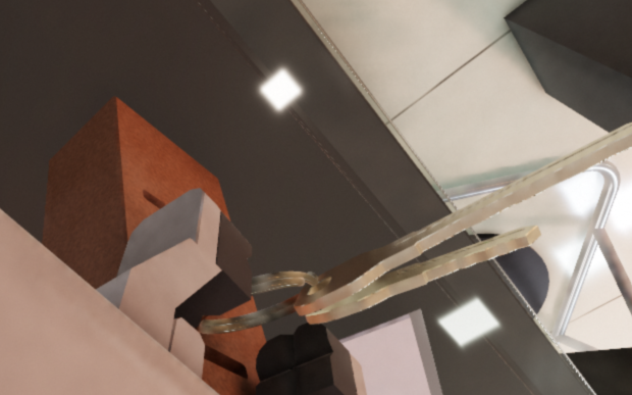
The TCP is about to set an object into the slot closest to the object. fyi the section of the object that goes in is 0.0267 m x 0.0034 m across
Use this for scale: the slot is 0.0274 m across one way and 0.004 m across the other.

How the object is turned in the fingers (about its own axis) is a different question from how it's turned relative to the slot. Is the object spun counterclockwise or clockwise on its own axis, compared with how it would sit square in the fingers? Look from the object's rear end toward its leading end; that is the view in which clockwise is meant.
counterclockwise
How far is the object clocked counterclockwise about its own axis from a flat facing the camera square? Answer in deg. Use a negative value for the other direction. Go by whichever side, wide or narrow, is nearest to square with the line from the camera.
-16.1
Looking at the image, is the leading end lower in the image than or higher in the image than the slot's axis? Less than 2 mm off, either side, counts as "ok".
higher
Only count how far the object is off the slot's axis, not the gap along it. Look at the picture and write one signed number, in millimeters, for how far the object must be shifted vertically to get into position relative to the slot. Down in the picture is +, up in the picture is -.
+4.7 mm
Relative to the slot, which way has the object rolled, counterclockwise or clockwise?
counterclockwise
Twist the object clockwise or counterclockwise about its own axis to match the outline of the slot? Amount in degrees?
clockwise, 21.0°
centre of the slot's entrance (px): (206, 352)
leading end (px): (202, 327)
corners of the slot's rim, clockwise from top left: (158, 320), (244, 364), (248, 380), (160, 337)
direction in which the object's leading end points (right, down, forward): [-0.82, 0.43, 0.39]
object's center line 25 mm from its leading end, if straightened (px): (296, 261)
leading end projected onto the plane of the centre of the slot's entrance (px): (194, 333)
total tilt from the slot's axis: 9.5°
